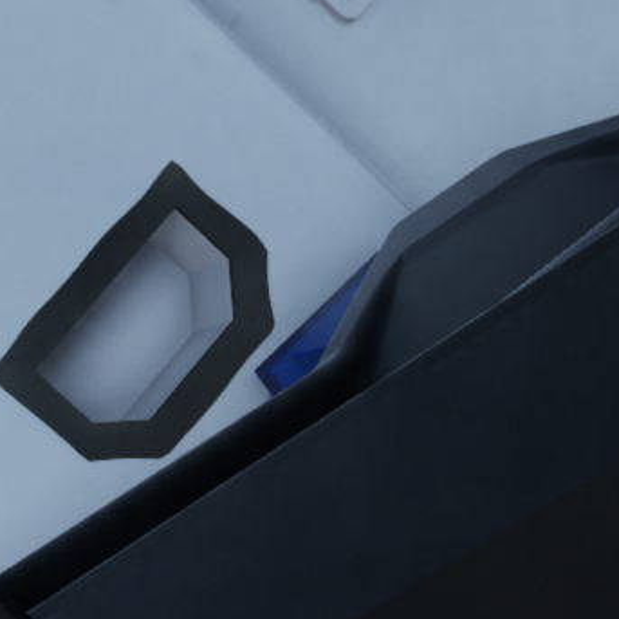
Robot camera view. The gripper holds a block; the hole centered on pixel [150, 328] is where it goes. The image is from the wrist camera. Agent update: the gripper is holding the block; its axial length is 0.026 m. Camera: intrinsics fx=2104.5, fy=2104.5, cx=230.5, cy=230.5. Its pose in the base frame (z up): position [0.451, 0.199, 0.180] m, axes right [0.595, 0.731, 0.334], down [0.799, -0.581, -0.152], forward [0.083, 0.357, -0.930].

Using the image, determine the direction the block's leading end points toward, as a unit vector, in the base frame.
[-0.11, -0.17, -0.98]

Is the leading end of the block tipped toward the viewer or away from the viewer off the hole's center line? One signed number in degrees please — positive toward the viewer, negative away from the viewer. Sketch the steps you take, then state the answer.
Leading end at (344, 346)
10 mm back along its center line: (416, 332)
If it were straight, that would be at (394, 334)
The difference has a component of 22.9 px away from the viewer
At about 11.62 px/mm, that's 22.9 / 11.62 = 2.0 mm
Its back end leans asin(2.0 / 10) = 12° that way, so its leading end points toward the viewer
=> 12

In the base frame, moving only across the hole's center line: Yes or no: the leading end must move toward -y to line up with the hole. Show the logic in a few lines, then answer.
Move toward the bottom of the picture ≈ -6.1 mm, along [0.93, -0.36, 0.00]
Move away from the viewer ≈ -14.3 mm, along [0.36, 0.93, 0.00]
y: -6.1 × -0.36 + -14.3 × 0.93 = -11.1 mm
=> Yes

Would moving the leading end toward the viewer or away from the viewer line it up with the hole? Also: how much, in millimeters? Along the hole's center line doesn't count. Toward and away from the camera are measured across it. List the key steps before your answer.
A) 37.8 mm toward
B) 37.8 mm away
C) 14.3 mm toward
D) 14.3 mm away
Leading end at (344, 346), hole at (150, 328)
Gap along the axis ≈ 4.3 mm
Pushed straight in, it lands at (325, 352)
Its miss has a component of 160.5 px away from the viewer
Scale that way ≈ 11.26 px/mm
Offset = 160.5 / 11.26 = 14.3 mm
=> C

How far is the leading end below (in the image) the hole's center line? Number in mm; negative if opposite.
6.1

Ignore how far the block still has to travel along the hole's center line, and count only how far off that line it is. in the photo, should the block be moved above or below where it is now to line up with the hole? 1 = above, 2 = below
1

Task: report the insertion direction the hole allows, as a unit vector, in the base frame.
[0.00, 0.00, -1.00]
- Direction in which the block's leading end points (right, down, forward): [-0.52, 0.16, 0.84]
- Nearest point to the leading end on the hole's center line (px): (166, 323)
